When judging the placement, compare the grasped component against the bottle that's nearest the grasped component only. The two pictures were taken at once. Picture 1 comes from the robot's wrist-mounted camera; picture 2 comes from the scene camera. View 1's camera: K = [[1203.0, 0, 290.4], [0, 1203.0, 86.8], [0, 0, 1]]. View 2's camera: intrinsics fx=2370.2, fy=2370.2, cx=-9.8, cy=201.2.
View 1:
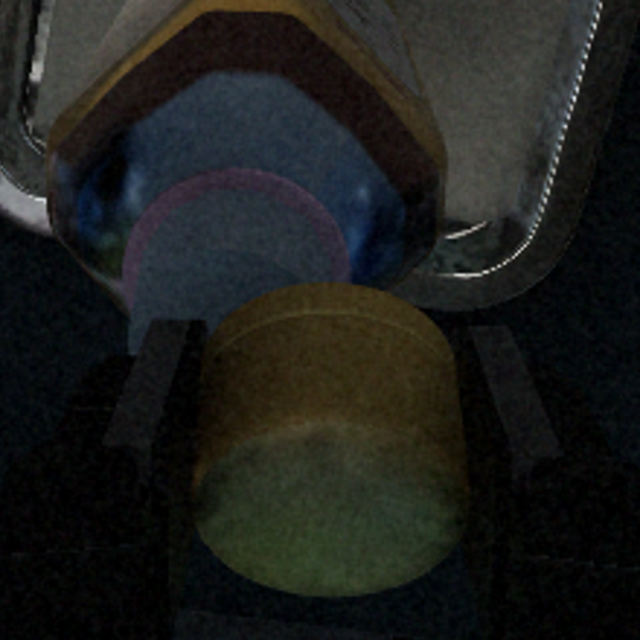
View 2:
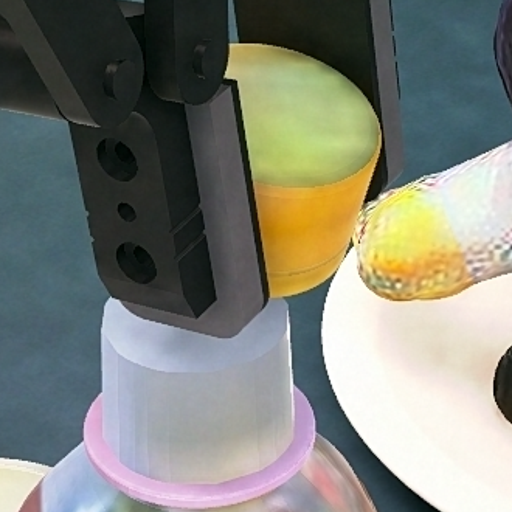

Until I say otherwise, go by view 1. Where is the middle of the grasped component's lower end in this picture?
(327,375)
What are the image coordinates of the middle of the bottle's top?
(229,343)
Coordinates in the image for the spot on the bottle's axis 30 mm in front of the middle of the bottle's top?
(211,475)
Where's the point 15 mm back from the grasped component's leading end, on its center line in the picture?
(328,473)
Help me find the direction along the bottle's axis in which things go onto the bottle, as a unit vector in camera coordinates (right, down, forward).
[0.02, -0.28, 0.96]
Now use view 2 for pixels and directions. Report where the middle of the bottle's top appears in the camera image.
(195,316)
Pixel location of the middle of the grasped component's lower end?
(238,220)
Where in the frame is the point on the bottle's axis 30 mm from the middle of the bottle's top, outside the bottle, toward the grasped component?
(184,136)
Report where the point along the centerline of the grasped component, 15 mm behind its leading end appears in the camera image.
(261,142)
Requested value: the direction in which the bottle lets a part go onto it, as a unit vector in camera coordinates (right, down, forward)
[0.09, 0.84, 0.53]
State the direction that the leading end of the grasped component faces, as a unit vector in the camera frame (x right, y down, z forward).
[-0.14, 0.73, 0.67]
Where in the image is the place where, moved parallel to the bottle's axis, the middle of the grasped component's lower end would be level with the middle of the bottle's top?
(240,271)
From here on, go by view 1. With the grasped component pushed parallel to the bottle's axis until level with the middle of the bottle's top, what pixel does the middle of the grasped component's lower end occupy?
(326,341)
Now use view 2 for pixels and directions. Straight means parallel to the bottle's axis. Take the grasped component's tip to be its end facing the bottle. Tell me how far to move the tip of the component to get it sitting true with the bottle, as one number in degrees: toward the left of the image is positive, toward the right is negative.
-14°
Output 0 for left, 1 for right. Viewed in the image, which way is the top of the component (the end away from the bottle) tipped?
1
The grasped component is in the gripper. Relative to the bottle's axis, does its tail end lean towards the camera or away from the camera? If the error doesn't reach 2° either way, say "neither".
Towards
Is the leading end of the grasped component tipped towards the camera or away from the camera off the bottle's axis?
Away
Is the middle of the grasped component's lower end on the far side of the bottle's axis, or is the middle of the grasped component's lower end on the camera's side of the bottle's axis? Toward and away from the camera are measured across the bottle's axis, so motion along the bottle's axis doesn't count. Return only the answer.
Far side
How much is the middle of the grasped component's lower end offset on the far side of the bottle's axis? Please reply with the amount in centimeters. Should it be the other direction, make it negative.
1.10
